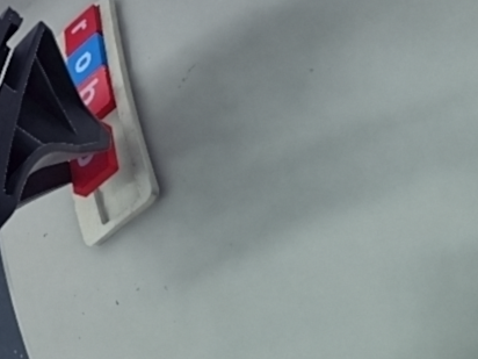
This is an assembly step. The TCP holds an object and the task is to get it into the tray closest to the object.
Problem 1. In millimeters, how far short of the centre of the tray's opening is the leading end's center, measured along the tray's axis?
12.1 mm
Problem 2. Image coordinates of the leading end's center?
(97, 161)
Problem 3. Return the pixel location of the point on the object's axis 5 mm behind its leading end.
(91, 159)
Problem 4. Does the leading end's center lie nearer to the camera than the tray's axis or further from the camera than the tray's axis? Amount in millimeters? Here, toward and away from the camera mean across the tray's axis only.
nearer, 4.7 mm
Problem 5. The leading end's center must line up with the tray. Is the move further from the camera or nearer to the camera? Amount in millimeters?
further, 4.7 mm
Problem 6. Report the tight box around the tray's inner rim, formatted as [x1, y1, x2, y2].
[79, 99, 141, 226]
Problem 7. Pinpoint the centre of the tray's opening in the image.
(107, 160)
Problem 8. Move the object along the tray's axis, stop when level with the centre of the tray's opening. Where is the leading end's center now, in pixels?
(110, 165)
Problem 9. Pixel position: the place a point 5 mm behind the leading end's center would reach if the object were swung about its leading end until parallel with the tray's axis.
(92, 159)
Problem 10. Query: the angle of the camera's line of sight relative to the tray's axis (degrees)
46°
